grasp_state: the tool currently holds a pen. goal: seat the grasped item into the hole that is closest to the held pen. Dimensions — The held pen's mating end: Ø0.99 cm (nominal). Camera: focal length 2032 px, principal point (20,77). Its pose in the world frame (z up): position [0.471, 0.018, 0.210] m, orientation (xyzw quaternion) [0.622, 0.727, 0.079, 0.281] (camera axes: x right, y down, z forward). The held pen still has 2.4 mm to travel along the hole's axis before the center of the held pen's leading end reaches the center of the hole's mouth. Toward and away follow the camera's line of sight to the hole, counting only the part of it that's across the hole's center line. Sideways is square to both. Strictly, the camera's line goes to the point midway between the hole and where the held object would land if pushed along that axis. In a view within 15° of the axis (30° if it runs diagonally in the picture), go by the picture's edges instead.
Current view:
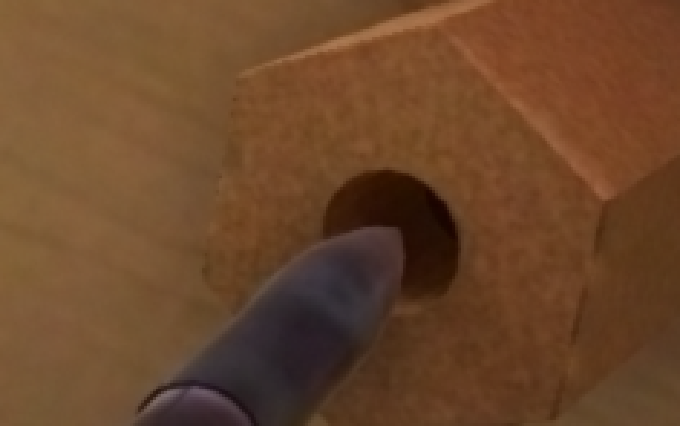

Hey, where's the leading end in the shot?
(394,234)
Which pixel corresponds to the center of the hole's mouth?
(389,242)
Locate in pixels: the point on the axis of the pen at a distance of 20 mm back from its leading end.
(329,306)
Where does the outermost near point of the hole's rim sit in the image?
(449,209)
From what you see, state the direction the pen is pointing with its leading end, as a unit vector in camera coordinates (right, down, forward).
[0.42, -0.22, 0.88]
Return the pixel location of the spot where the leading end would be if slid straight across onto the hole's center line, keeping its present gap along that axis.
(377,249)
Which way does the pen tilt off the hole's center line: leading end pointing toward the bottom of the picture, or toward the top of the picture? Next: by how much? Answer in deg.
Up, 7.1°
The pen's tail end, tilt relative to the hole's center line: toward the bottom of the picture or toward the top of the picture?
Down
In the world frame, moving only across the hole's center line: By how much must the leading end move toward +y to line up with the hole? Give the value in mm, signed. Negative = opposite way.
-1.2
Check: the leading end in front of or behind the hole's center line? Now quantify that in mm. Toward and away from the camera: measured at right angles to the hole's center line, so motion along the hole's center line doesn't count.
In front, 2.2 mm
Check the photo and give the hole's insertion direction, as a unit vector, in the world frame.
[0.22, 0.32, -0.92]
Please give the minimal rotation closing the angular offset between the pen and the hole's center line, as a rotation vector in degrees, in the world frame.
[10, 0, 2]
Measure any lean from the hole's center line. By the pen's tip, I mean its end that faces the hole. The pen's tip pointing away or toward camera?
away
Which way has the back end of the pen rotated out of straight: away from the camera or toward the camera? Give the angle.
Toward the camera, 7.3°
